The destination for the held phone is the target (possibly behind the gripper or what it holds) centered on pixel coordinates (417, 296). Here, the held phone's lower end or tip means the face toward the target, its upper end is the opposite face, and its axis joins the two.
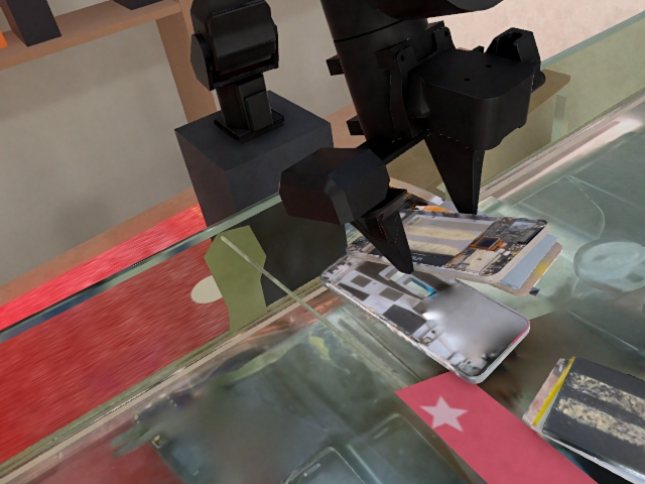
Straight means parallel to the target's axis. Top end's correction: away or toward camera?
toward
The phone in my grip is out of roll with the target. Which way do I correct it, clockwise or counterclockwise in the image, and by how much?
Clockwise, by 2°.
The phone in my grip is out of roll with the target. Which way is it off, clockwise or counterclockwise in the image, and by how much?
Counterclockwise, by 2°.
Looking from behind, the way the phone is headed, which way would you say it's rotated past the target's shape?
Counterclockwise.
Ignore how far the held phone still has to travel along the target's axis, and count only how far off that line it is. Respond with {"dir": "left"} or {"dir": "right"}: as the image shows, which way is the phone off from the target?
{"dir": "right"}
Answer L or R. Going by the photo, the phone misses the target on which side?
R
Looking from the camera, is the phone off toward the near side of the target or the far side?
Far side
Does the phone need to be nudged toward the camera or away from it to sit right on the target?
Toward it
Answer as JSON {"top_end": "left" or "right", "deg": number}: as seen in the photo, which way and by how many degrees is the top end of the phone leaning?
{"top_end": "left", "deg": 15}
